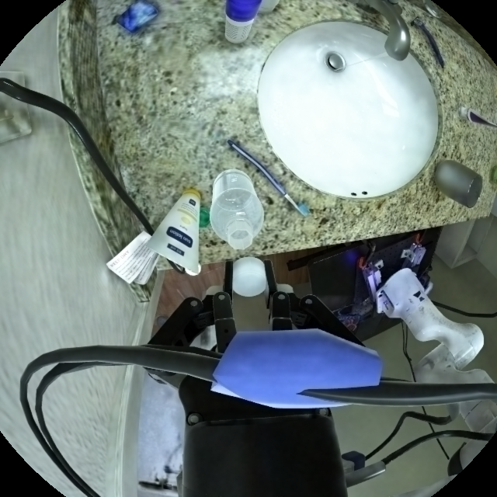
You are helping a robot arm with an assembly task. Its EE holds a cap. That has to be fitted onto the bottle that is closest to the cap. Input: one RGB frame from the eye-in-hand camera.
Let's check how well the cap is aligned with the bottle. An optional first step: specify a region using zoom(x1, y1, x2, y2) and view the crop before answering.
zoom(190, 210, 290, 310)
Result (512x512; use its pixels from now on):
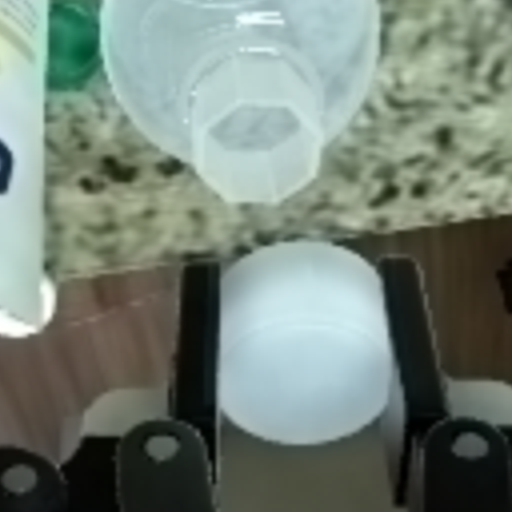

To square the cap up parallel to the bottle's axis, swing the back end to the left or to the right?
Right

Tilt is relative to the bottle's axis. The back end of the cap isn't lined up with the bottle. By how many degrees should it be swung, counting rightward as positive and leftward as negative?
+5.1°

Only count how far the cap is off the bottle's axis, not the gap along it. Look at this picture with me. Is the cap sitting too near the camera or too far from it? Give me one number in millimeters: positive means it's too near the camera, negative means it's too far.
-14.6 mm

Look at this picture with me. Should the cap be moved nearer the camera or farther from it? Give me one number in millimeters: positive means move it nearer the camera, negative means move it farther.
+14.6 mm
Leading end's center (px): [300, 307]
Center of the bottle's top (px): [258, 153]
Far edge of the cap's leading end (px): [311, 368]
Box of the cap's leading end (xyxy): [213, 239, 387, 369]
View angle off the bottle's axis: 32.6°
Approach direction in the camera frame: [-0.12, -0.57, 0.82]
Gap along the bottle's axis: 26.3 mm
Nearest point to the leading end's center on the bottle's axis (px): [274, 241]
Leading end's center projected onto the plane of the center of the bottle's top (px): [282, 216]
